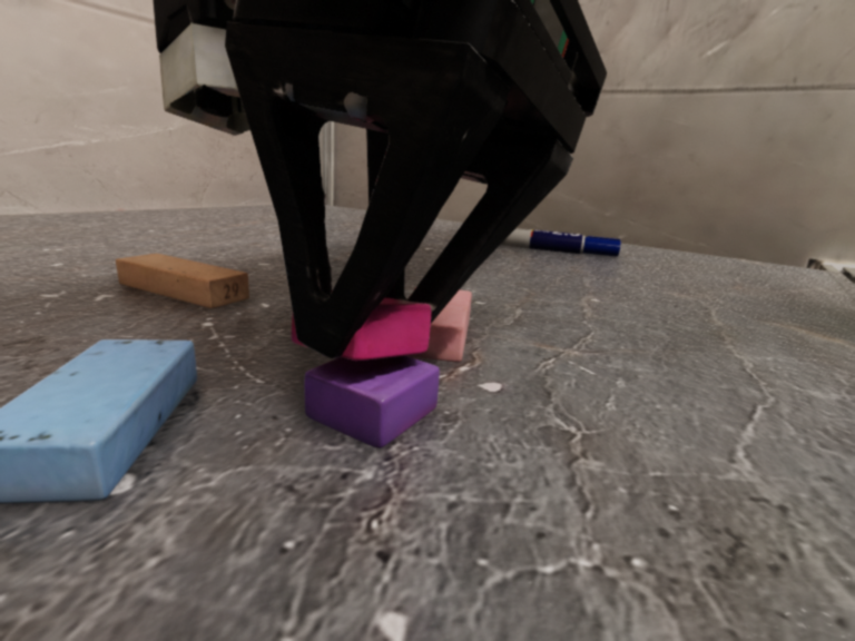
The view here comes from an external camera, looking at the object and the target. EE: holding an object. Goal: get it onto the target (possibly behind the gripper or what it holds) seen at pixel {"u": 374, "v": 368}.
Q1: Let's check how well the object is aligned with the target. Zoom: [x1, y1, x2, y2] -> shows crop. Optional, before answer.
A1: [230, 190, 550, 510]
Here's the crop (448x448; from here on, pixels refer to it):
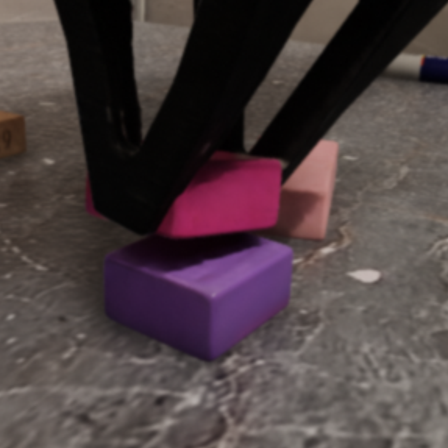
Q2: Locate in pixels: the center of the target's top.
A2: [201, 249]
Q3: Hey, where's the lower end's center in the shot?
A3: [181, 221]
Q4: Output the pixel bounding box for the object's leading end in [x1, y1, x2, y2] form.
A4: [82, 207, 278, 241]
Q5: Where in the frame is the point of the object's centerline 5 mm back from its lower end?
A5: [183, 199]
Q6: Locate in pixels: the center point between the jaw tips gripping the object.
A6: [180, 210]
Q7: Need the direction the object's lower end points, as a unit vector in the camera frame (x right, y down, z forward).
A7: [-0.09, 0.99, 0.11]
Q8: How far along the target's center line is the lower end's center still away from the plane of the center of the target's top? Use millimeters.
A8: 4.8 mm
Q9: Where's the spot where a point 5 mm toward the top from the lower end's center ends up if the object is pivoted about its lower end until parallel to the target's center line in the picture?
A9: [182, 200]
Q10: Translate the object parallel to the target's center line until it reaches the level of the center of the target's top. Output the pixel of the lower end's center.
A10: [181, 241]
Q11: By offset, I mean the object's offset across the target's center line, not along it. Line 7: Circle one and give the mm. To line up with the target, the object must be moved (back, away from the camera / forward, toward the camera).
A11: Forward, toward the camera, 4.1 mm
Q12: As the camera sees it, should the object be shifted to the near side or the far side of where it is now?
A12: the near side
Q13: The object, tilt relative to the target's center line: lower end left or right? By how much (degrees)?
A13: left, 3°
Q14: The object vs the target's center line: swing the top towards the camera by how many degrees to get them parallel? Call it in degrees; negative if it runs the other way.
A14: 12
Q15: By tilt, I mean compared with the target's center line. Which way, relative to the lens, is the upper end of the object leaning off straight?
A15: Away from the lens
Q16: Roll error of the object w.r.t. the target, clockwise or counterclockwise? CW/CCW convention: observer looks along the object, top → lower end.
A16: clockwise
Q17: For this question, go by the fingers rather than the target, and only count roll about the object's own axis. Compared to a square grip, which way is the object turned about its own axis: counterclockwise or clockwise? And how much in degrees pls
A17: clockwise, 11°
